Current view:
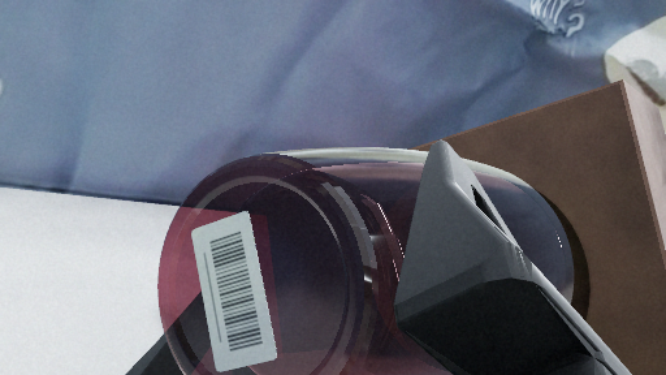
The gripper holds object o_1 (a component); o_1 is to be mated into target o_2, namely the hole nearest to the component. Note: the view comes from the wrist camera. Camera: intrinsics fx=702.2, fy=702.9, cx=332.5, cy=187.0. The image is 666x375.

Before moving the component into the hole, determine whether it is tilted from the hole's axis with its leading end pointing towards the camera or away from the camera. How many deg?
away, 7.2°

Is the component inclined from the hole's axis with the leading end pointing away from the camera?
yes

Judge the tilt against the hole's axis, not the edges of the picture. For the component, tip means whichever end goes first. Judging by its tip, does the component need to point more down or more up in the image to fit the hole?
down

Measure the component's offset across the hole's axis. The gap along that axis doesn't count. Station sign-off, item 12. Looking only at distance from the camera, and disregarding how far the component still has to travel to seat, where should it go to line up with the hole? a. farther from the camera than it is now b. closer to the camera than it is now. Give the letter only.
b

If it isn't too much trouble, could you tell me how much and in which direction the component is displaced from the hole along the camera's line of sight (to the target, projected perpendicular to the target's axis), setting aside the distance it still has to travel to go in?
1 mm away from the camera

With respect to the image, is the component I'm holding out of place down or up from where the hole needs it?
up

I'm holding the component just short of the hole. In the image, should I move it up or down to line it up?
down
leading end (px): (461, 271)
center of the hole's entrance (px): (480, 282)
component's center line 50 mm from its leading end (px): (403, 275)
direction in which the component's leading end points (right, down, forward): [0.50, 0.08, 0.86]
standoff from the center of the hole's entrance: 13 mm
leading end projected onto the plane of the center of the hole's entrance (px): (477, 271)
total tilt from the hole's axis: 7.4°
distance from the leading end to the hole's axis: 4 mm
